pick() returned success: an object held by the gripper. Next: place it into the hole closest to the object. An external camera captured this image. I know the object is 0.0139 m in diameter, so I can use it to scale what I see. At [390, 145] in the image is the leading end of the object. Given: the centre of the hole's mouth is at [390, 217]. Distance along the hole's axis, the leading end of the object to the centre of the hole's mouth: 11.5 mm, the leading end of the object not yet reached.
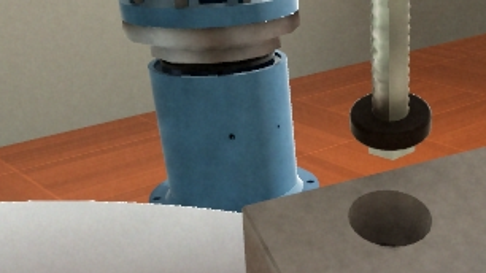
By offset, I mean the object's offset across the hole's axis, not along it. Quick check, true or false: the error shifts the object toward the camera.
False
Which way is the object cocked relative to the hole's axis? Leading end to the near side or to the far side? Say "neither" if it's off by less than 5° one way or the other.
neither
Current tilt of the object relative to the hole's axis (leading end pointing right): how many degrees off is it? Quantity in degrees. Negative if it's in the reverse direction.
6
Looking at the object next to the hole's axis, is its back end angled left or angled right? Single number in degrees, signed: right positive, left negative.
-6
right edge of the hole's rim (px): [432, 222]
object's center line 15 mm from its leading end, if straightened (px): [399, 69]
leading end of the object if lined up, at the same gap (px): [396, 167]
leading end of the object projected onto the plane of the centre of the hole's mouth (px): [385, 195]
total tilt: 6°
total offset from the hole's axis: 0.61 cm
